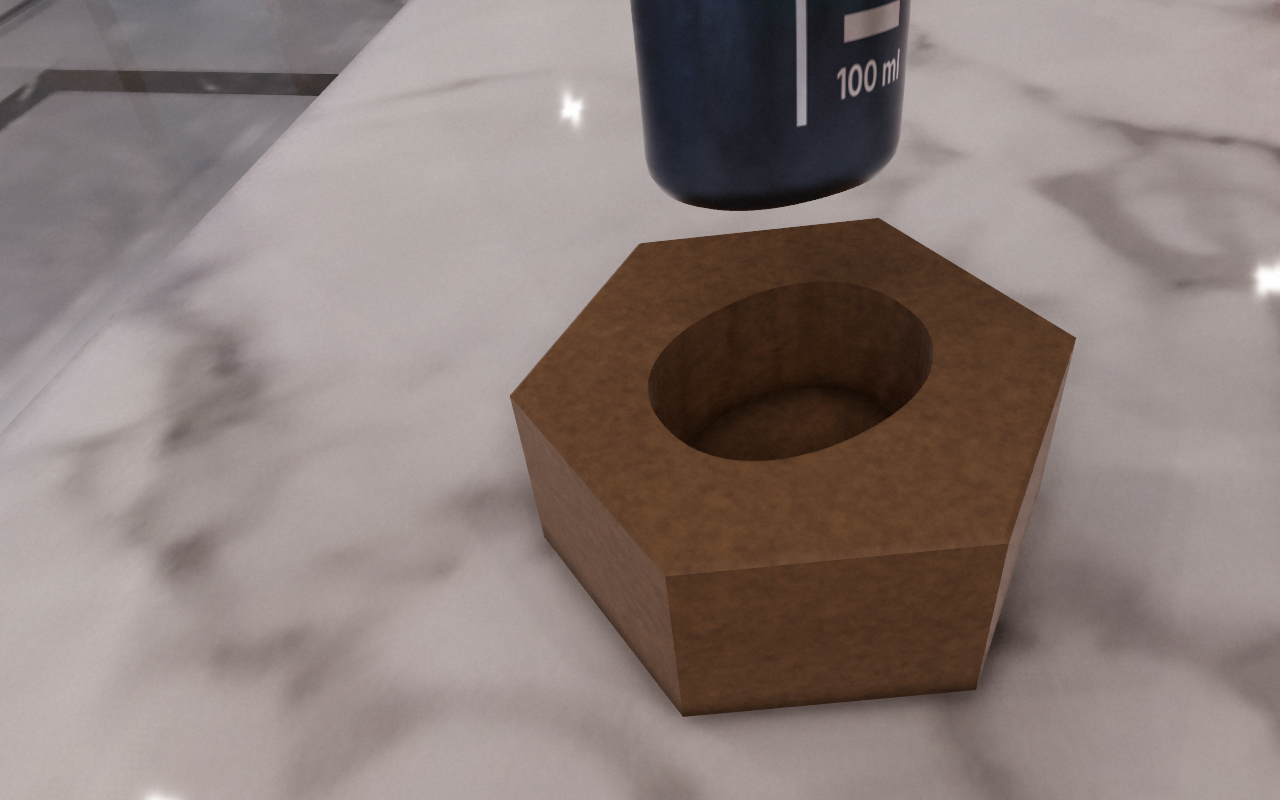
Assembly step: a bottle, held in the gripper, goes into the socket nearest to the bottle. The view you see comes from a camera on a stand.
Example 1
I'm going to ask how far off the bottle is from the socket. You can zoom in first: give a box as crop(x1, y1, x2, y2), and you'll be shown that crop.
crop(390, 0, 1130, 740)
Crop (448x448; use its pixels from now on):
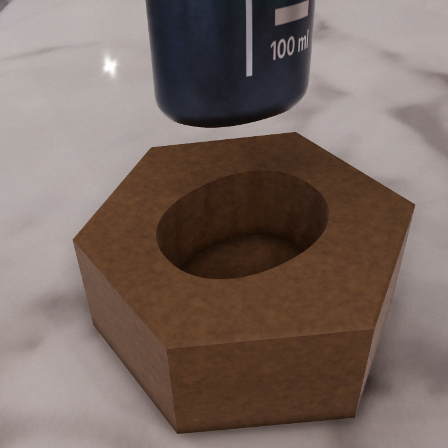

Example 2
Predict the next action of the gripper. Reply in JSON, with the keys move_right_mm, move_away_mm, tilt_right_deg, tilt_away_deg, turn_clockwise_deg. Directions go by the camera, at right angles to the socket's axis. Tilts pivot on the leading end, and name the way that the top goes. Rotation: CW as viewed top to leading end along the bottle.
{"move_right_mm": 2.5, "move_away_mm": -18.4, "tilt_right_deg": -2, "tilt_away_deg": -10, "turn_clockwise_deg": 0}

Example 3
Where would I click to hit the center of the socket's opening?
(242, 220)

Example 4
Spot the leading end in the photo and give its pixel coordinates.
(231, 106)

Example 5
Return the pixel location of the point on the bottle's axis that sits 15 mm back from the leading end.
(232, 42)

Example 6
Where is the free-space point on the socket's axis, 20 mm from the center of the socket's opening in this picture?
(242, 150)

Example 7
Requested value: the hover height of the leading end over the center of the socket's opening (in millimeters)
20.0

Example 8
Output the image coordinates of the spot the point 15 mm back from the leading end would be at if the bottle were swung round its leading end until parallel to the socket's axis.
(230, 46)

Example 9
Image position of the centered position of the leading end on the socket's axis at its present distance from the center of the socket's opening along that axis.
(242, 150)

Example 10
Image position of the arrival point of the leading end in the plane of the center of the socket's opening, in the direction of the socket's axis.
(232, 173)
